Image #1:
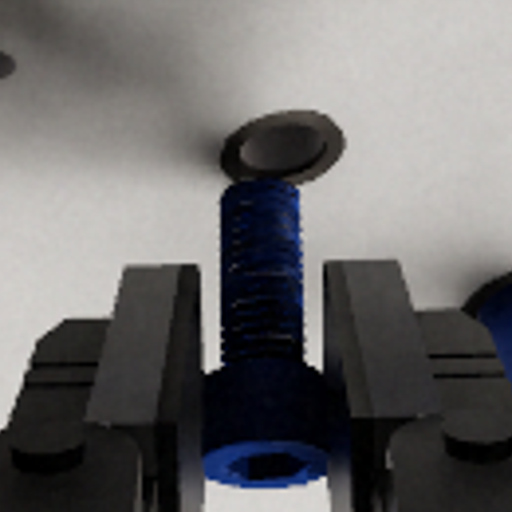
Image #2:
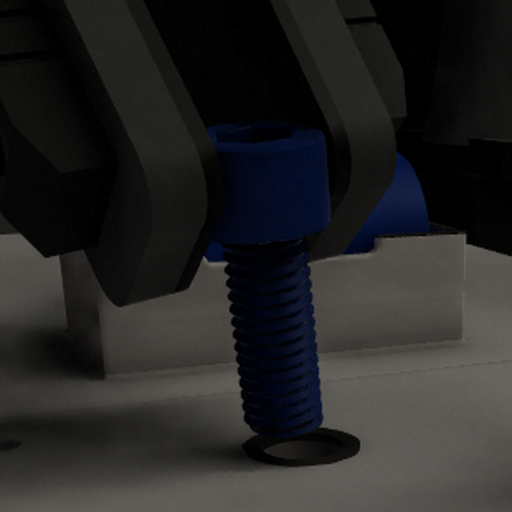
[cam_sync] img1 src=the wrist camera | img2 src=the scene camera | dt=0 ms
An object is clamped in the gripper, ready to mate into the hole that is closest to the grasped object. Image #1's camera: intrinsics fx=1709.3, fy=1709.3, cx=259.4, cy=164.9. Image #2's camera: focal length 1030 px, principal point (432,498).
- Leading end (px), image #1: (259,194)
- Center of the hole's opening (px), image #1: (283,151)
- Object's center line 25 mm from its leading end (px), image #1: (265,431)
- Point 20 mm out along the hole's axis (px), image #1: (316,321)
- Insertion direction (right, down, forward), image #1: [-0.15, -0.79, 0.59]
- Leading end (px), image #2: (284,420)
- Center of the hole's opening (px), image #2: (302,445)
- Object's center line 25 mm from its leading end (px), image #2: (257,173)
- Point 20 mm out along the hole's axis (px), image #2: (296,256)
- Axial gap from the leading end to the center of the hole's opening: 3.8 mm
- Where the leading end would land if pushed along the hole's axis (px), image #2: (285,454)
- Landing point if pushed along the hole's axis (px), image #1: (254,164)

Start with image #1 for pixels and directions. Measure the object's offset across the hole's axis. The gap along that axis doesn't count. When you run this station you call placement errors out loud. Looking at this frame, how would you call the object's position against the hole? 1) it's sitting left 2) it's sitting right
1

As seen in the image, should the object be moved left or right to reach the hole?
Right

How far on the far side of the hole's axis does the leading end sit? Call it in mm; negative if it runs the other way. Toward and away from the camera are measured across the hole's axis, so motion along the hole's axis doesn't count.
1.3

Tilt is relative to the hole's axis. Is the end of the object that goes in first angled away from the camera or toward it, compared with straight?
toward

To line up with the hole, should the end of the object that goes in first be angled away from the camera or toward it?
away

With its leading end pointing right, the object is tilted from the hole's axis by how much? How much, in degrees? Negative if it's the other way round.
7.7

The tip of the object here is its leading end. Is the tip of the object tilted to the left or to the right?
The tip is tilted to the right.

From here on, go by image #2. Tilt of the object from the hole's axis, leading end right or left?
Right

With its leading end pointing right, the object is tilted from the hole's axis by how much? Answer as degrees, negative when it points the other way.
3.4

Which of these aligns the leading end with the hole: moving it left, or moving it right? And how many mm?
Right, 1.8 mm

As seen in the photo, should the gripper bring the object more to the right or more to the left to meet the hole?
It should bring it more to the right.
